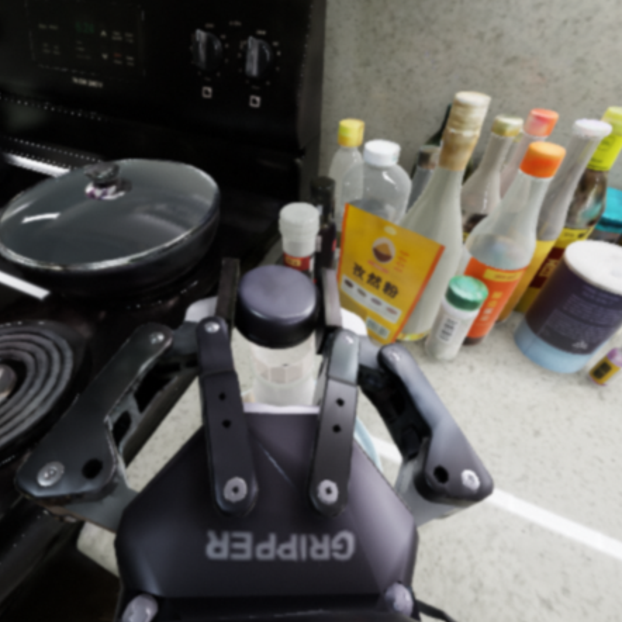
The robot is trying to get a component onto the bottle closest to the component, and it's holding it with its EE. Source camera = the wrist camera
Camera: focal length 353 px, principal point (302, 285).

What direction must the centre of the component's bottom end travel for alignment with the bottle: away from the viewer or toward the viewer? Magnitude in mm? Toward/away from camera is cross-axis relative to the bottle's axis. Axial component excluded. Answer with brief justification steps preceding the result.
Lower end at (274, 316), bottle at (282, 340)
Gap along the axis ≈ 23.9 mm
Pushed straight on, it lands at (276, 346)
Its miss has a component of 5.2 px toward the viewer
Scale that way ≈ 1.48 px/mm
Offset = 5.2 / 1.48 = 3.5 mm
Answer: 3.5 mm away
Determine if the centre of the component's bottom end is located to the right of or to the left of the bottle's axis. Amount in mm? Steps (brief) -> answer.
Lower end at (274, 316), bottle at (282, 340)
Gap along the axis ≈ 23.9 mm
Pushed straight on, it lands at (276, 346)
Its miss has a component of 6.6 px to the left
Scale that way ≈ 1.85 px/mm
Offset = 6.6 / 1.85 = 3.6 mm
Answer: 3.6 mm left
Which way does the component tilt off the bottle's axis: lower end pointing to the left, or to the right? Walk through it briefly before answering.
Lower end at (274, 316)
10 mm back along its center line: (277, 301)
If it were straight, that would be at (274, 301)
The difference has a component of 3.4 px to the right
At about 2.12 px/mm, that's 3.4 / 2.12 = 1.6 mm
Its top leans asin(1.6 / 10) = 9° that way, so its lower end points to the left
Answer: left
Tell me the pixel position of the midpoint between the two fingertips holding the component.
(278, 274)
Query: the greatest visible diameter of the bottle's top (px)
65
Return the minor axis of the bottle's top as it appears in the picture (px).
51
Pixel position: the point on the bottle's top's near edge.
(283, 368)
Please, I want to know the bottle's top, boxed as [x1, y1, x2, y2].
[249, 316, 314, 367]
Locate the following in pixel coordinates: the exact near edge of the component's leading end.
(275, 350)
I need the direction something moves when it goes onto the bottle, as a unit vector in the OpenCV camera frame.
[-0.02, 0.73, 0.68]
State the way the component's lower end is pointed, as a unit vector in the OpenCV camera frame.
[-0.18, 0.73, 0.65]
